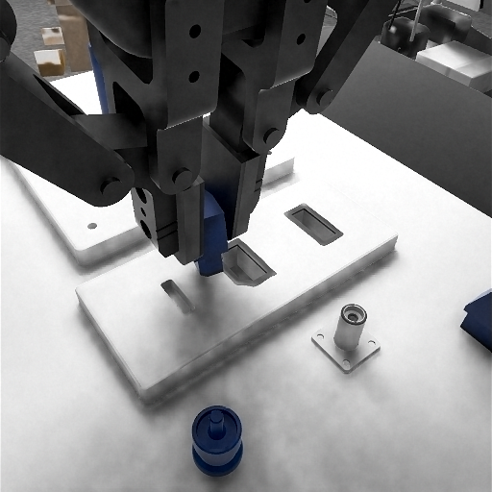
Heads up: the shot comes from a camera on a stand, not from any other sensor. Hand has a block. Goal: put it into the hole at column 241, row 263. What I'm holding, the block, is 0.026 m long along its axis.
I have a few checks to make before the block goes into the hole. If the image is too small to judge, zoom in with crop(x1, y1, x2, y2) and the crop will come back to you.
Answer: crop(100, 210, 320, 430)
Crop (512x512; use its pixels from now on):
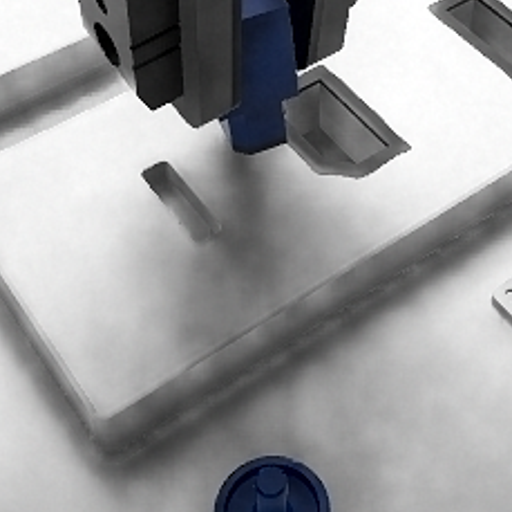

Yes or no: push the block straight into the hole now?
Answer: No. Tilt the block's rear end 5° right and 4° towards the camera, pivoting on its lower end. Move the block 13.1 mm right and 3.9 mm away from the camera. Then guide it straight in.
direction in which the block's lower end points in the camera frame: [0.07, 0.76, 0.65]
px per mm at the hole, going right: 6.2

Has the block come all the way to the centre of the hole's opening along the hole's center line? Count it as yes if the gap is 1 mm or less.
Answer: no
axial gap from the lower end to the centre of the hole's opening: 5.7 mm
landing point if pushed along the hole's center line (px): (246, 143)
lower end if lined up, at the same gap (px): (329, 98)
